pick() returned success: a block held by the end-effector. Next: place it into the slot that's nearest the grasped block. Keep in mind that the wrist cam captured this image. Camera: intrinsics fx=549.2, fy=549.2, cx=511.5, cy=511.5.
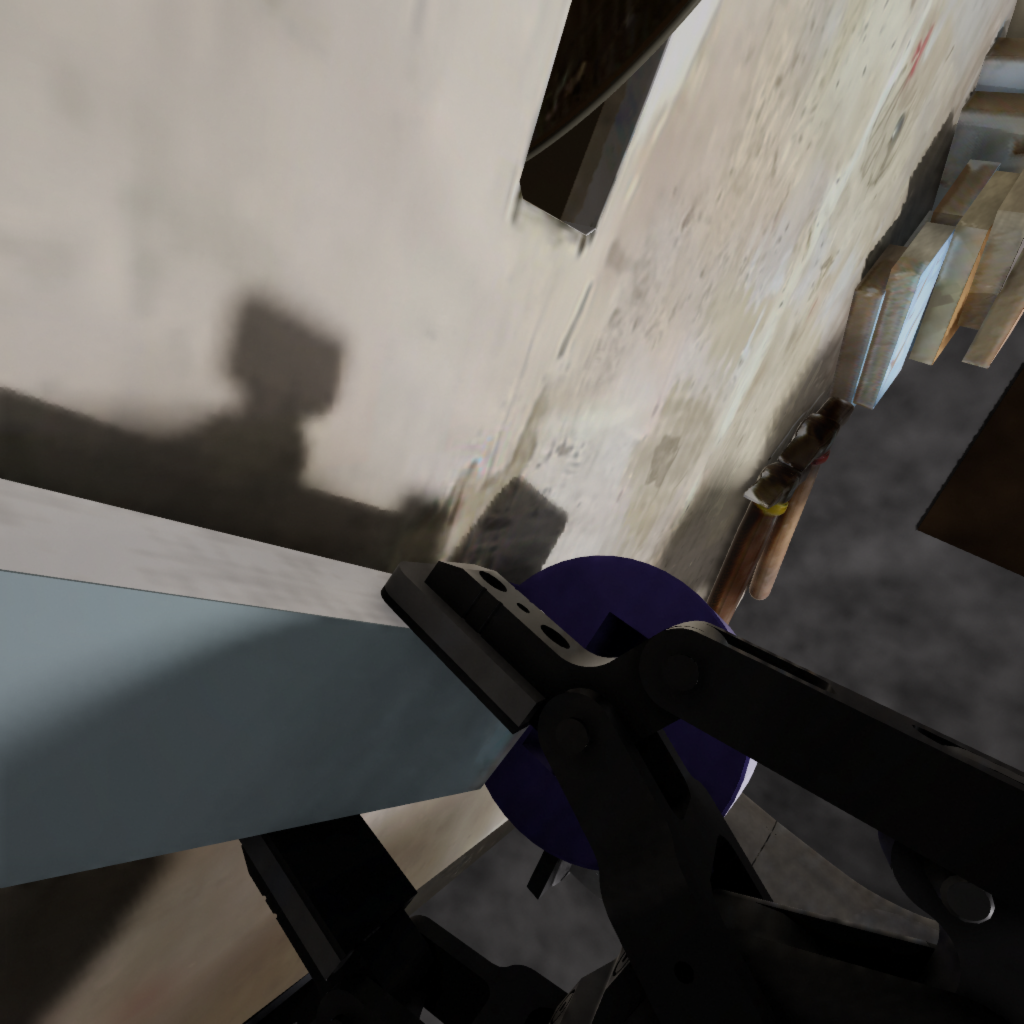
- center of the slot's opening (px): [592, 699]
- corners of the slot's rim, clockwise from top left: [609, 611], [666, 651], [573, 793], [522, 744]
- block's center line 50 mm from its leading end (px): [382, 698]
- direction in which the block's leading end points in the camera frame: [0.57, 0.27, 0.78]
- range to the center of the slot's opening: 19.5 cm
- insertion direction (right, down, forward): [0.45, 0.30, 0.84]
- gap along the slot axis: 33.4 mm
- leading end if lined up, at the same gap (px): [553, 698]
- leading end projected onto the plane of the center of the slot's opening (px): [555, 699]

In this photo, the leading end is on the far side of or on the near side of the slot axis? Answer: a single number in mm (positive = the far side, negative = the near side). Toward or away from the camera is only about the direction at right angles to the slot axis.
13.2

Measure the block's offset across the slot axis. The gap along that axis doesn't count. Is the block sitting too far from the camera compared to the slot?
Yes

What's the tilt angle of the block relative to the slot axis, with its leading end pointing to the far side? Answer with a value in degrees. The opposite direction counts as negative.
-8

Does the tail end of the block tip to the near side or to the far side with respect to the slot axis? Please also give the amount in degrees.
far side, 8 deg

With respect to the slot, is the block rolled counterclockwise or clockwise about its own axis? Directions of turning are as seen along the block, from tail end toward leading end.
clockwise

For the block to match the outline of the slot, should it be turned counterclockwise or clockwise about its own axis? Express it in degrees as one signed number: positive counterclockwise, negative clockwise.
6
